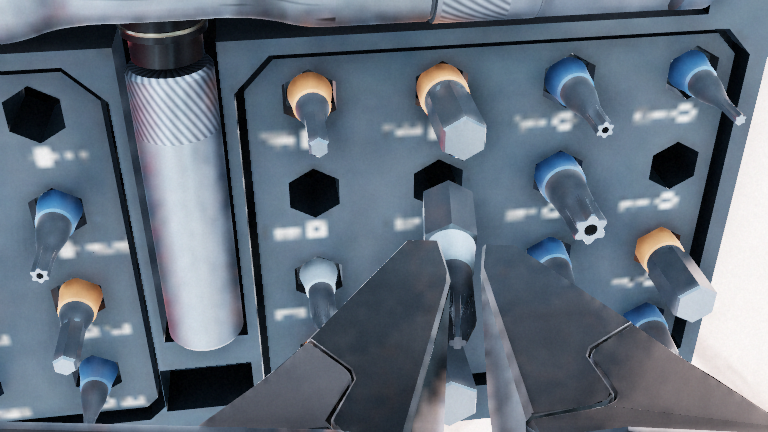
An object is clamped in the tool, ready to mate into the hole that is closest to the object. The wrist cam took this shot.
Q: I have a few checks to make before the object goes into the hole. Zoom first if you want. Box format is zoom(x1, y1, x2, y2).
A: zoom(290, 22, 700, 432)
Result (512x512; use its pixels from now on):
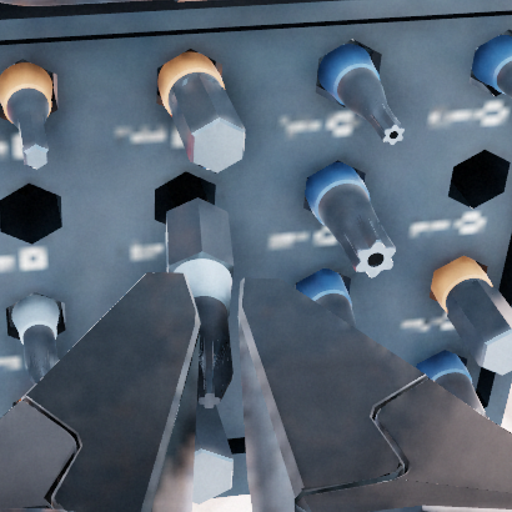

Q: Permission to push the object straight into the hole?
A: Not yet. Tilt the object's rear end 10.0° to the right and 2.2° toward the viewer, pivoting on its leading end. Shift the object 4.6 mm away from the viewer. Then guide it straight in.

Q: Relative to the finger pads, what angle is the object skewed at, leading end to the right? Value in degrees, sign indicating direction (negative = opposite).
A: -1.2
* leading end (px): (196, 222)
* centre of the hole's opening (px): (185, 201)
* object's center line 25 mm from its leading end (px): (209, 395)
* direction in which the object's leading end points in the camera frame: [0.01, -0.62, 0.78]
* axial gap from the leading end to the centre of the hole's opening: 11.4 mm
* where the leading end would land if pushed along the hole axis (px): (176, 169)
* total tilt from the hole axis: 10.2°
